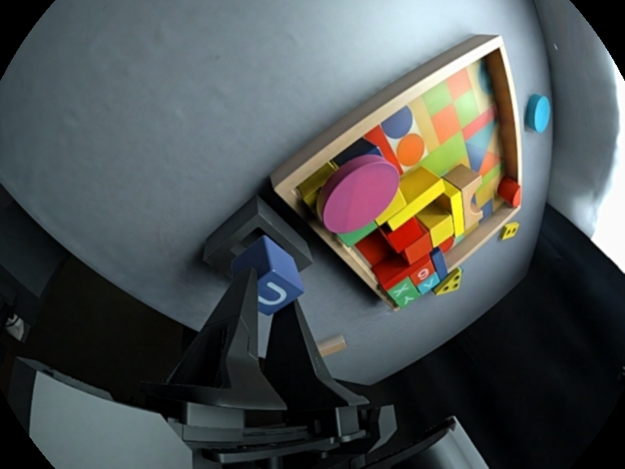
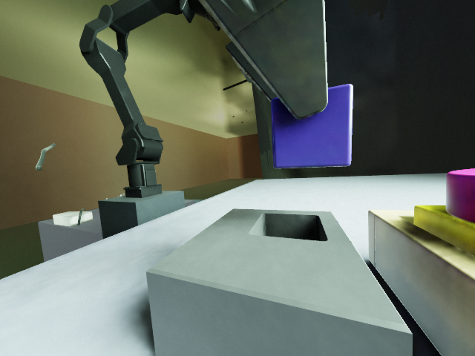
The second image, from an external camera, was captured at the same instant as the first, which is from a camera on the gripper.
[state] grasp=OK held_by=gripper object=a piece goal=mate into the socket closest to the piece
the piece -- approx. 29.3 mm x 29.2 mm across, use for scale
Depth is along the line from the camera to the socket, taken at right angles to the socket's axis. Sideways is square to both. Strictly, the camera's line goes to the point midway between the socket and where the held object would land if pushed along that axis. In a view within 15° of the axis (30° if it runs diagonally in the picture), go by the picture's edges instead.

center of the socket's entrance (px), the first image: [257, 249]
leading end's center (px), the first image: [262, 259]
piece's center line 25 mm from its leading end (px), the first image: [269, 290]
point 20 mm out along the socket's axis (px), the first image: [259, 268]
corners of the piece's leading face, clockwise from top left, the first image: [229, 261], [264, 233], [294, 257], [261, 281]
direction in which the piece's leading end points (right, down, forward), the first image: [-0.30, -0.60, 0.74]
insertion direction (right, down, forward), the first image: [-0.25, -0.58, 0.77]
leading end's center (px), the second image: [307, 165]
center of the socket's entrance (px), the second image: [287, 223]
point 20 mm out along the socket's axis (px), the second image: [285, 181]
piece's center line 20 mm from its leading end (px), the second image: [307, 122]
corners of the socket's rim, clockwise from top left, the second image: [262, 213], [318, 215], [328, 241], [247, 234]
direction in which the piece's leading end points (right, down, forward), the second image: [0.07, 0.99, 0.13]
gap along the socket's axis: 26.7 mm
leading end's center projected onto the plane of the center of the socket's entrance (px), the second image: [309, 218]
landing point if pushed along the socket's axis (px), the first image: [259, 234]
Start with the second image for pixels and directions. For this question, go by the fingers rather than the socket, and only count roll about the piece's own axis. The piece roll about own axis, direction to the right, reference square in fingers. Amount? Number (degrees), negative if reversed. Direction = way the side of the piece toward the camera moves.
-2
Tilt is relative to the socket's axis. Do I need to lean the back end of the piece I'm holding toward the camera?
No.
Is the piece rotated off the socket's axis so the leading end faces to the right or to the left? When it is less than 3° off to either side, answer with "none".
none
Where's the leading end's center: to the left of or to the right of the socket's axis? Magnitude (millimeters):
right, 10.3 mm
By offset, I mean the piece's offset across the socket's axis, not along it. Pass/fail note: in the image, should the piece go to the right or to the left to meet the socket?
To the left
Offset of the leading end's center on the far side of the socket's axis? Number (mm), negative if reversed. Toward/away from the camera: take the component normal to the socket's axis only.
8.8
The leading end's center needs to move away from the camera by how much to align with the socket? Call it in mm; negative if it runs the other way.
-8.8
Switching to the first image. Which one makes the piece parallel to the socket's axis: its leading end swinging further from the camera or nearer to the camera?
further
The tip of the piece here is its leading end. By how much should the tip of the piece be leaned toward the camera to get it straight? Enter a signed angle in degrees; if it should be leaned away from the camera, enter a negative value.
-2°
